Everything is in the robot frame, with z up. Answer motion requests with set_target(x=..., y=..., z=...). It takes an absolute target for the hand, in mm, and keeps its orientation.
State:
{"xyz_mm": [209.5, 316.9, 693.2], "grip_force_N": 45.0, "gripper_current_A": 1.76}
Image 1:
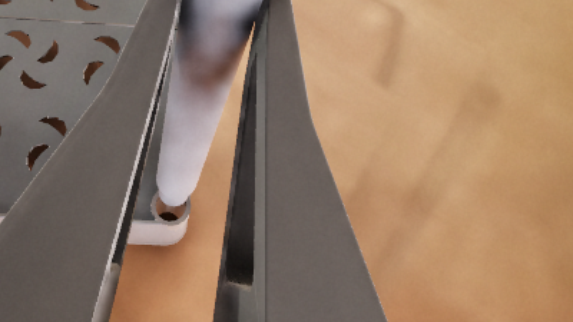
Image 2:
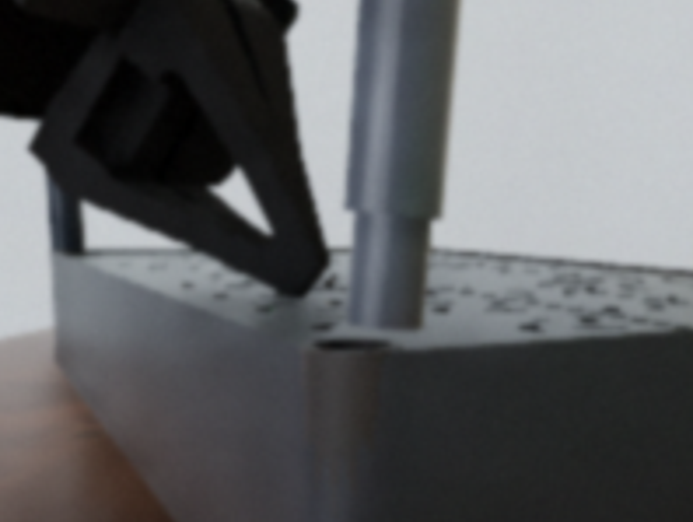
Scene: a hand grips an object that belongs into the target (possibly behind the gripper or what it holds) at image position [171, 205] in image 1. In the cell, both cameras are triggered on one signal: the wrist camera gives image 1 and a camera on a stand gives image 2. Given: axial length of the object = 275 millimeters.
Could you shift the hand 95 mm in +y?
set_target(x=209.5, y=411.9, z=693.2)
